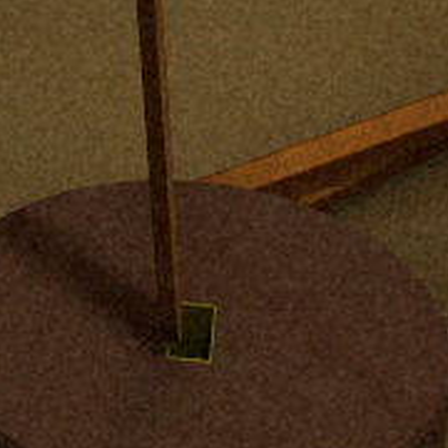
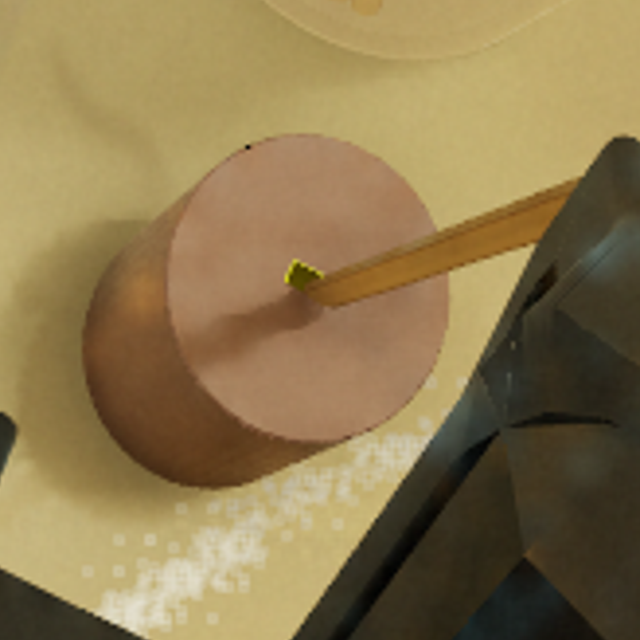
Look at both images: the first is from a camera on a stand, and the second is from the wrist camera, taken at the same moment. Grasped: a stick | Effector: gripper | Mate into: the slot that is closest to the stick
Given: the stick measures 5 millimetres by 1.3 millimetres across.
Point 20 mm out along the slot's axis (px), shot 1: [215, 117]
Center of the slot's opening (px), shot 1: [191, 331]

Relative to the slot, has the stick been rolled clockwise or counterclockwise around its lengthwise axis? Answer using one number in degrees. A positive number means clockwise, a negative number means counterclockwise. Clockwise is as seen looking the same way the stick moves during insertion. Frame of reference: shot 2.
1
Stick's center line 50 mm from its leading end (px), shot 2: [421, 259]
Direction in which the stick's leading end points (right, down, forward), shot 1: [0.06, 0.85, 0.52]
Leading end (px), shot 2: [317, 296]

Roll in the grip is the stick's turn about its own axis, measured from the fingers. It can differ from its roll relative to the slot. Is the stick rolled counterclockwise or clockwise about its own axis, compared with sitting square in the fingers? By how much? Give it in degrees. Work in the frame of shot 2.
0°
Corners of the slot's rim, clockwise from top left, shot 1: [174, 303], [214, 307], [209, 360], [168, 356]

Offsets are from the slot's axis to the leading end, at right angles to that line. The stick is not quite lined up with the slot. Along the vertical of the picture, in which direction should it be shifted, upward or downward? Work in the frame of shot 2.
Upward
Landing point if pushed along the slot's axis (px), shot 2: [316, 297]

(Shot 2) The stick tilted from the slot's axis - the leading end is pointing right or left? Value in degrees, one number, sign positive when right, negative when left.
5

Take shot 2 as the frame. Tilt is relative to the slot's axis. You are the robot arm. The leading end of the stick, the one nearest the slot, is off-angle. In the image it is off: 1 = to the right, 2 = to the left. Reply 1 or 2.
1
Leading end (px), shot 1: [172, 336]
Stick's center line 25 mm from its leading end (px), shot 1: [153, 57]
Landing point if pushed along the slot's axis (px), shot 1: [172, 339]
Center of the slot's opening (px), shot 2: [312, 283]

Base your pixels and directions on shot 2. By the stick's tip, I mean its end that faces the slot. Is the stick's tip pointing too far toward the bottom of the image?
No

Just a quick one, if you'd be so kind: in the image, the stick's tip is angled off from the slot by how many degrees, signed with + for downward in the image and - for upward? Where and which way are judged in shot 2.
-7°
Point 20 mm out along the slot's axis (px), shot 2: [364, 250]

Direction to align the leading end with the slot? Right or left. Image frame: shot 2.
Left

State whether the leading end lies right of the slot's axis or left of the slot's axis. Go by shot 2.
Right

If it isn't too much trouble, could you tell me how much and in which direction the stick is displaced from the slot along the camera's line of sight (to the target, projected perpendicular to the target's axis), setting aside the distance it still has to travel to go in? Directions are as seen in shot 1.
1 mm toward the camera

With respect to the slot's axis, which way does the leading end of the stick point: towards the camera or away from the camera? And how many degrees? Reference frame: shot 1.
Towards, 2°

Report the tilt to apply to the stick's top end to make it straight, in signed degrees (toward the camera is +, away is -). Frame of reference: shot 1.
+2°
